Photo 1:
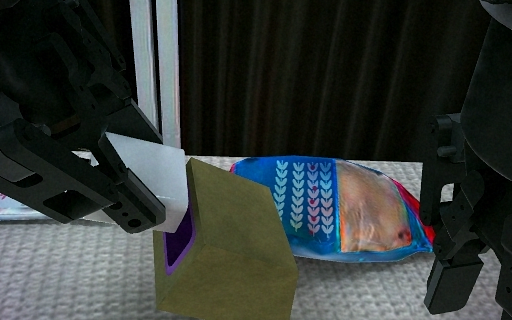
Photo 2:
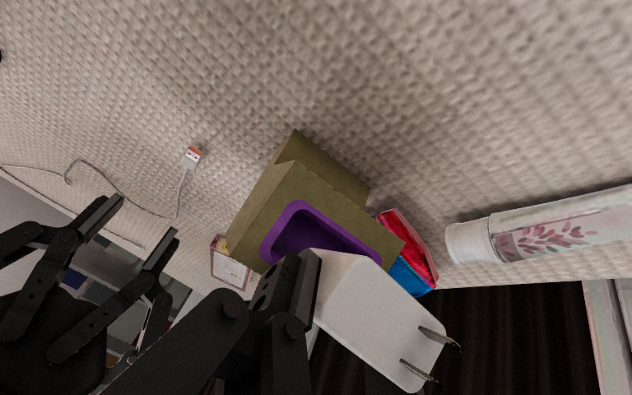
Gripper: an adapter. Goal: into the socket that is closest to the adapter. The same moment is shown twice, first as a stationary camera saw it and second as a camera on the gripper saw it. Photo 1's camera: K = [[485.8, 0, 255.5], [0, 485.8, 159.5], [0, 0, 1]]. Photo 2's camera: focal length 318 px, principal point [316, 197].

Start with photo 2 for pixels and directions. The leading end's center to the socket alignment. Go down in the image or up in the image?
up
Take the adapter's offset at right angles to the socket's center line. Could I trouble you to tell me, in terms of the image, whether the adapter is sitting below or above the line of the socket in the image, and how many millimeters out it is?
Below, 18 mm
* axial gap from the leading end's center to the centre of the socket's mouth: 6 mm
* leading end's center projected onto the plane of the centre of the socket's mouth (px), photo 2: [324, 292]
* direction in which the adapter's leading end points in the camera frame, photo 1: [0.89, 0.21, 0.40]
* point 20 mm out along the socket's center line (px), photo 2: [339, 268]
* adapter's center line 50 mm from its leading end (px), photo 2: [391, 326]
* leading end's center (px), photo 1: [179, 189]
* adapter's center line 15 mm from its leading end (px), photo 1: [153, 185]
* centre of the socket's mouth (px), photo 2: [324, 257]
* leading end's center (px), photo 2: [328, 296]
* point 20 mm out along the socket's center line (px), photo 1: [145, 211]
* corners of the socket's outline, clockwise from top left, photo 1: [185, 177], [193, 236], [168, 270], [163, 209]
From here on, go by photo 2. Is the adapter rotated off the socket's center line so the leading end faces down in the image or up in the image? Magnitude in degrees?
down, 8°
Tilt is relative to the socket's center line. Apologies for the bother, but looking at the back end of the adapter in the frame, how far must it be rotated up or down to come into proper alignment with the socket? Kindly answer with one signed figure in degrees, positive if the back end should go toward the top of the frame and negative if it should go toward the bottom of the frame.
-8°
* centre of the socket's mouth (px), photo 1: [177, 221]
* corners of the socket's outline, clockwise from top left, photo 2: [299, 204], [377, 259], [347, 306], [265, 255]
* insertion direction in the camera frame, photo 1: [0.82, 0.34, 0.47]
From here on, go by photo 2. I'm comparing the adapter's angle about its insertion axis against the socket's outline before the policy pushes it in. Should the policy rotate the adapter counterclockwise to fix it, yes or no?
Yes.
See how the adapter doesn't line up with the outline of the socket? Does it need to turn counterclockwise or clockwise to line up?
counterclockwise
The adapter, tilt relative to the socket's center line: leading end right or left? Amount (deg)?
left, 5°
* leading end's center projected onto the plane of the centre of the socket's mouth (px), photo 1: [187, 192]
